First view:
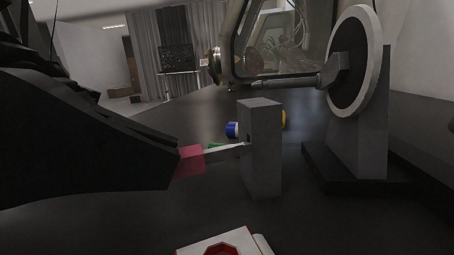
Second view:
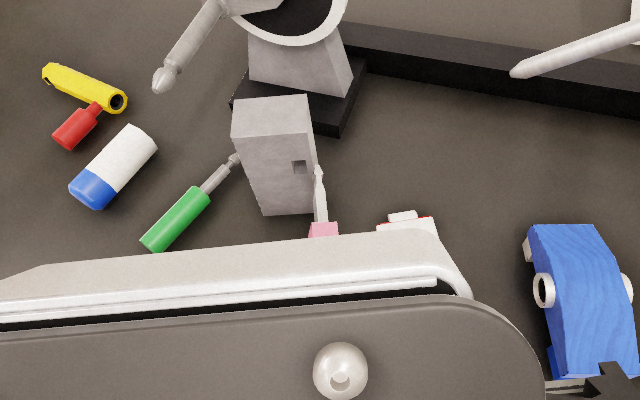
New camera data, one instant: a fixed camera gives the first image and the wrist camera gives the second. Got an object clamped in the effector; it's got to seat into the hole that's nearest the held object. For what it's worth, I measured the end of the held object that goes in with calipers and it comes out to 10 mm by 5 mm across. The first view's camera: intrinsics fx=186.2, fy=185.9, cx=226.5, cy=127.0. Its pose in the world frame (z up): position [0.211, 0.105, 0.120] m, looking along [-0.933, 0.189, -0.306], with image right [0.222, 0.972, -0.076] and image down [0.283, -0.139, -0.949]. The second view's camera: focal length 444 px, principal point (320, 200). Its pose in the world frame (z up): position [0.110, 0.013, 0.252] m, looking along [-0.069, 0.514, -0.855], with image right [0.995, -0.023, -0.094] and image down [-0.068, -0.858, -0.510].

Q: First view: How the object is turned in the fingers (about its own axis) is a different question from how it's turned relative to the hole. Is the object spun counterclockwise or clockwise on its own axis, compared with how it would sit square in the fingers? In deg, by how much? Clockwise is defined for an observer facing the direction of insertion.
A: clockwise, 14°

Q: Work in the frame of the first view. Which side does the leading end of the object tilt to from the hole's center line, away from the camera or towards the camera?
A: away

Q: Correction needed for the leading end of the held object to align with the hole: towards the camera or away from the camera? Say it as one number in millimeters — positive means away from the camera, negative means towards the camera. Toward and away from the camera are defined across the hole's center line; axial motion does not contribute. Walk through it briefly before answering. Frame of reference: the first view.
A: The first view: leading end at (251, 147), hole at (248, 141)
The second view: leading end at (316, 168), hole at (299, 167)
Let g be the gap along the axis, d the offset away from the first view's camera, and s the offset downward in the first view
s ≈ 4.3 mm
In the first view it looks -1.6 mm out along the axis: 0.96 g + 0.29 d = -1.6
In the second view it looks 8.5 mm across the axis (right is positive): -0.85 d + 0.53 s = 8.5
Solving: g = 0.5 mm, d = -7.3 mm
=> +7.3

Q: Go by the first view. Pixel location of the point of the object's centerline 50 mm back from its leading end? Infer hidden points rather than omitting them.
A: (181, 162)

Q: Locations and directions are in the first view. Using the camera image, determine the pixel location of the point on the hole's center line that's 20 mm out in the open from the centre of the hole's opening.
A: (222, 146)

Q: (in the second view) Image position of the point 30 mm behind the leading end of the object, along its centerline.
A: (321, 219)

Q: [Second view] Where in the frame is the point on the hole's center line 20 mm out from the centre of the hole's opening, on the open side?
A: (299, 200)

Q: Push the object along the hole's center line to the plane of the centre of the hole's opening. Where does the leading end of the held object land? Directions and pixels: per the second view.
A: (316, 167)

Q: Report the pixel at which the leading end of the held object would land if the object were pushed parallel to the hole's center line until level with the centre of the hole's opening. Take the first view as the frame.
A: (252, 147)
